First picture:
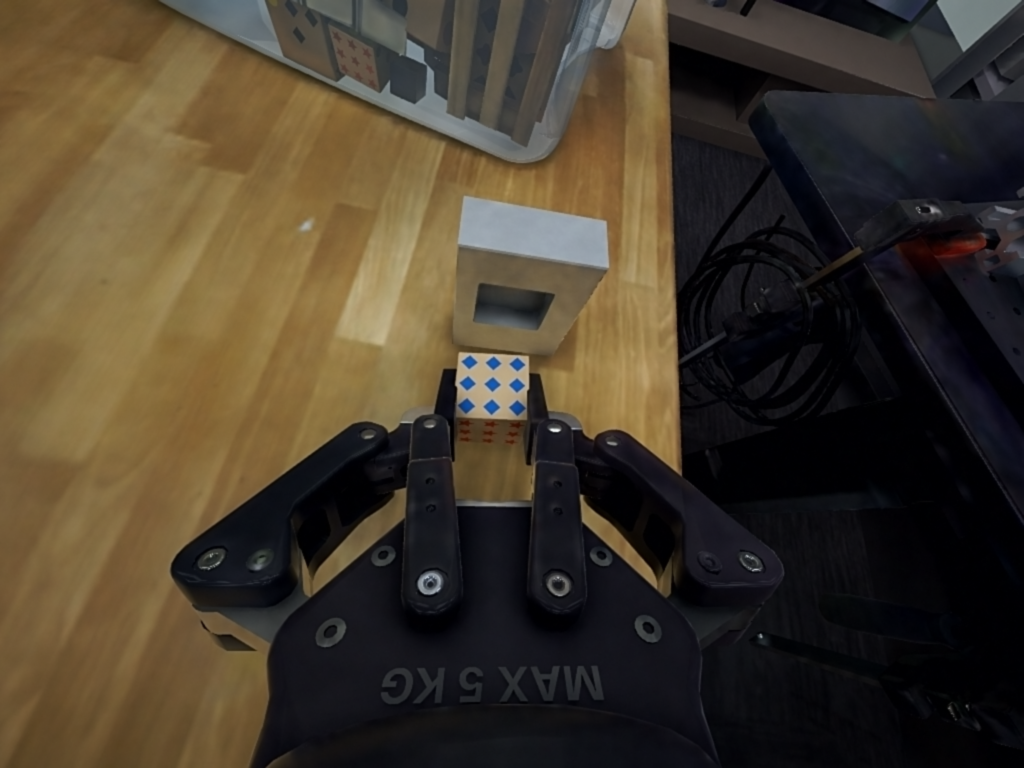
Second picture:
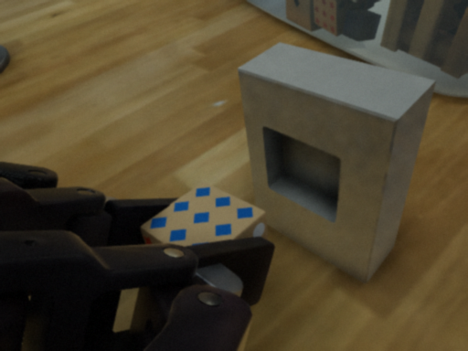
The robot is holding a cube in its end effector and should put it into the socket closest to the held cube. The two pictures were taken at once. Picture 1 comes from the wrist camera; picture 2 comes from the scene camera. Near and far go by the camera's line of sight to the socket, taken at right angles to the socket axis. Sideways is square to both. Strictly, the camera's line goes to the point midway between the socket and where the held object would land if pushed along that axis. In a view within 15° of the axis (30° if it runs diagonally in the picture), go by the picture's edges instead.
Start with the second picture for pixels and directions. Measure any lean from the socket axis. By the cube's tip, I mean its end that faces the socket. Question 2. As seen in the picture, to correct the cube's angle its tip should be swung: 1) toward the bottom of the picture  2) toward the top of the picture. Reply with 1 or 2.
2
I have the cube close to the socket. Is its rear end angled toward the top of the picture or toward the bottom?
Top
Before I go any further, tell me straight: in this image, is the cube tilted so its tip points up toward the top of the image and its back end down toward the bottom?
No
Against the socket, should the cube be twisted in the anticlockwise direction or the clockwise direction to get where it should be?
clockwise
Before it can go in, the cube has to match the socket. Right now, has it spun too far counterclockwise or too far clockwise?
counterclockwise
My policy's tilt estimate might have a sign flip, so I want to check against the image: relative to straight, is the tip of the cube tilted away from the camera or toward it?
The tip is tilted away from the camera.
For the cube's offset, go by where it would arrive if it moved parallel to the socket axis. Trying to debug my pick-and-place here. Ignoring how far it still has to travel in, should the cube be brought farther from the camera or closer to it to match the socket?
Closer
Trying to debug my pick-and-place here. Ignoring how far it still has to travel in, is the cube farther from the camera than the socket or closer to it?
Farther
